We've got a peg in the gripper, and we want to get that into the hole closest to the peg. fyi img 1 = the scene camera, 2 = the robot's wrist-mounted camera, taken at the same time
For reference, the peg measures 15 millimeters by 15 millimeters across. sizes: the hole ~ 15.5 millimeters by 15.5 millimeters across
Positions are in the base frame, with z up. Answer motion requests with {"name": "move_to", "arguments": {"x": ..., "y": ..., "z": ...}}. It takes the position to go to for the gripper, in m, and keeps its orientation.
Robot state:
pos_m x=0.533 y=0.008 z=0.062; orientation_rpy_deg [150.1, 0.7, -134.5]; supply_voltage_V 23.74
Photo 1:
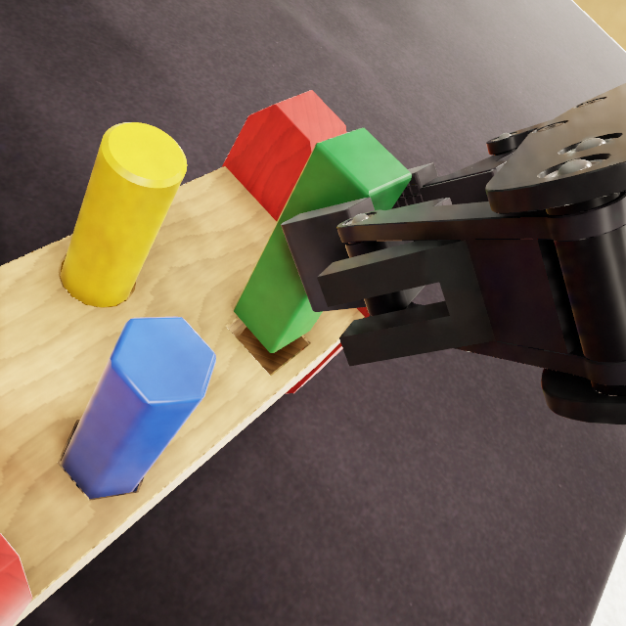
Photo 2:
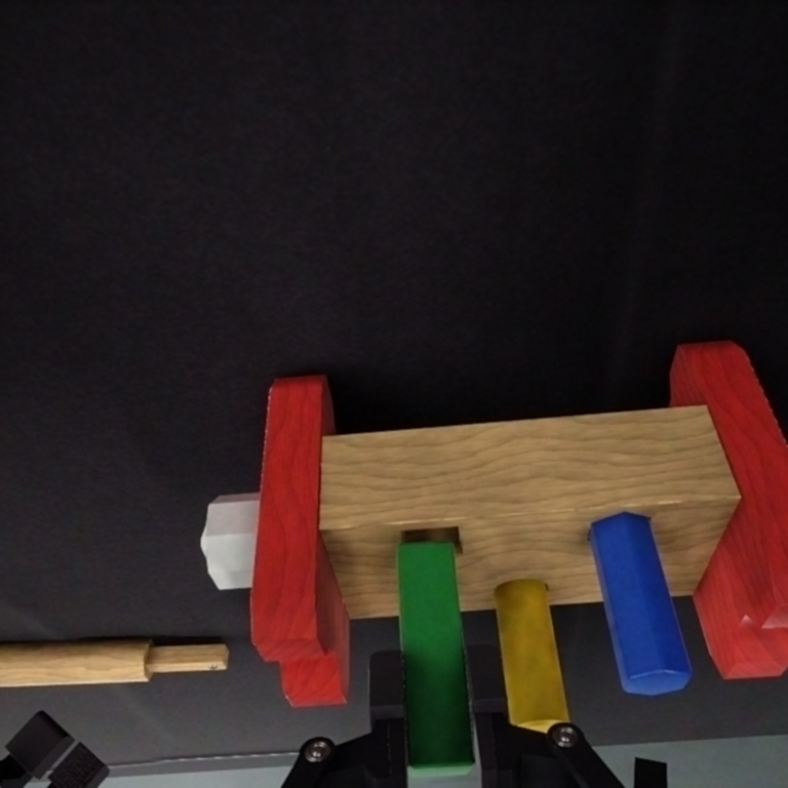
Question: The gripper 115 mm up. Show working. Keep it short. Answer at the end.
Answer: Now at x=0.533 y=0.008 z=0.062
Move by x=0.000 y=0.000 z=0.115
x: 0.533 + 0.000 = 0.533
y: 0.008 + 0.000 = 0.008
z: 0.062 + 0.115 = 0.177
=> {"name": "move_to", "arguments": {"x": 0.533, "y": 0.008, "z": 0.177}}
